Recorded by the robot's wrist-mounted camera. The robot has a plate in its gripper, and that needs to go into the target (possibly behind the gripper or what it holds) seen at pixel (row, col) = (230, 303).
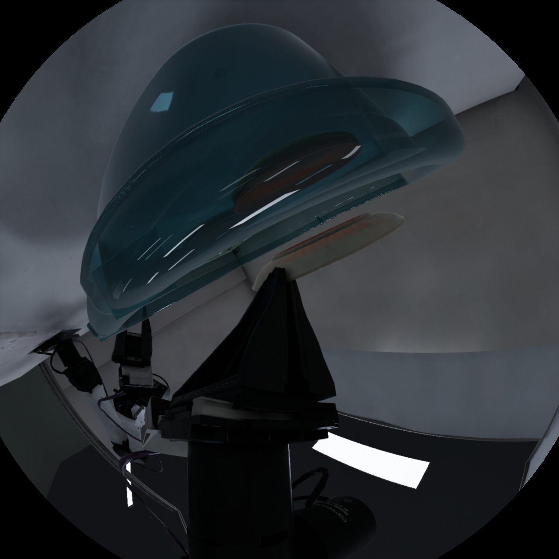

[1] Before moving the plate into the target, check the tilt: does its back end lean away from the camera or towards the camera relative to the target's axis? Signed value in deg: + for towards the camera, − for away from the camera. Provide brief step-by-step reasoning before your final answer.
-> If it were straight, the plate would be seen about 92° from end-on
It's seen about 91° from end-on
Its back end leans 92 - 91 = 1° towards the camera, so its leading end points away from the camera
Answer: 1
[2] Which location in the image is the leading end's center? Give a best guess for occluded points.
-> [320, 233]
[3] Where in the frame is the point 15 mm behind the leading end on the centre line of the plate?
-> [327, 249]
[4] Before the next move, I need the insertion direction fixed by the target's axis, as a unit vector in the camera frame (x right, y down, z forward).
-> [-0.46, -0.88, -0.13]
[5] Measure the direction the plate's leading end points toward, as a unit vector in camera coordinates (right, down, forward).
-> [-0.44, -0.89, -0.12]
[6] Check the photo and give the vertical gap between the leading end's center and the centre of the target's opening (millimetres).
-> 9.7 mm
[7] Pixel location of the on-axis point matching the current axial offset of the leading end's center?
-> [307, 239]
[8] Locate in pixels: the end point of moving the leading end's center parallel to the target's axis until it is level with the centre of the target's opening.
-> [315, 224]
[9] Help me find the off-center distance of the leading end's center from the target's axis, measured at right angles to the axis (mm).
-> 17.7 mm
